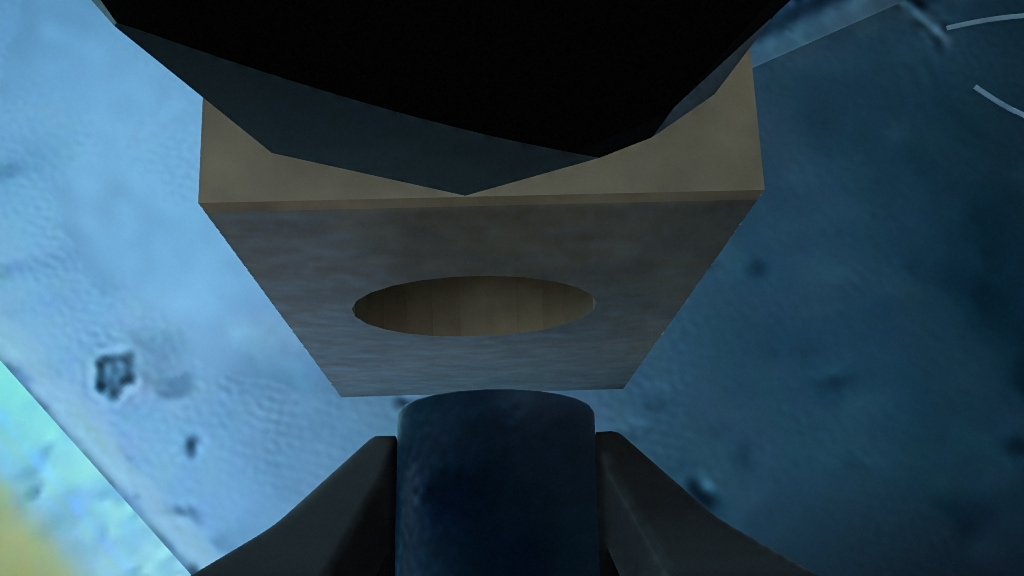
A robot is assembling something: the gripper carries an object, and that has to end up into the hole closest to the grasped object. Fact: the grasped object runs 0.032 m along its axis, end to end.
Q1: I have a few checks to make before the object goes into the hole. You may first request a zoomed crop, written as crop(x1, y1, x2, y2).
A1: crop(270, 146, 700, 576)
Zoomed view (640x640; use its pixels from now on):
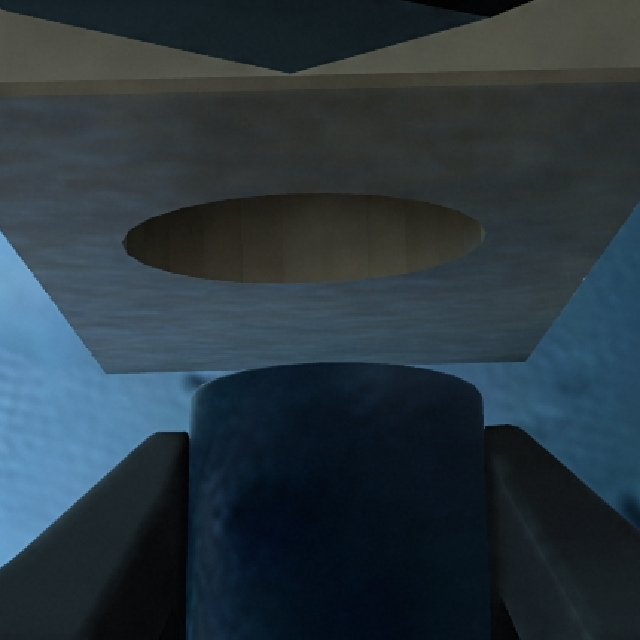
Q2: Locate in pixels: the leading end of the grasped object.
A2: (336, 395)
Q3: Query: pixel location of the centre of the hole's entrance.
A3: (304, 243)
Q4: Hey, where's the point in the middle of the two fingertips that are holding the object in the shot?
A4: (337, 493)
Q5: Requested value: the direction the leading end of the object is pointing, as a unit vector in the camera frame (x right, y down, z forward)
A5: [-0.01, -0.94, 0.33]
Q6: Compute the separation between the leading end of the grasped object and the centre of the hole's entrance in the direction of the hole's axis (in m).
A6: 0.011
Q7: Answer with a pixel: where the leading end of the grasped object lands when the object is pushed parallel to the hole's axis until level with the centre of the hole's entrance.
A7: (332, 265)
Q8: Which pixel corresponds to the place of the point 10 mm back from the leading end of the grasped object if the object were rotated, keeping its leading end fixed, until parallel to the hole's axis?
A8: (340, 518)
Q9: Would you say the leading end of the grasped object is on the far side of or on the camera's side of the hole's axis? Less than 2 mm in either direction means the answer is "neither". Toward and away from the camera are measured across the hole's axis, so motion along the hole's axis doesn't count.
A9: Far side
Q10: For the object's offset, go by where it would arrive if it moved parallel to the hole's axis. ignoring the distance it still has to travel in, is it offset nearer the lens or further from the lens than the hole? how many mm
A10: further from the lens, 8 mm
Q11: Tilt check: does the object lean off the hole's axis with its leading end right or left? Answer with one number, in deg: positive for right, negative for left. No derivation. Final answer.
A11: 1
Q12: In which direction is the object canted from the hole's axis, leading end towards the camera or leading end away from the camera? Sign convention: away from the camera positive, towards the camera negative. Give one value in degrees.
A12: 4
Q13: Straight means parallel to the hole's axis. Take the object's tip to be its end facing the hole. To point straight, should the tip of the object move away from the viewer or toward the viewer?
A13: toward
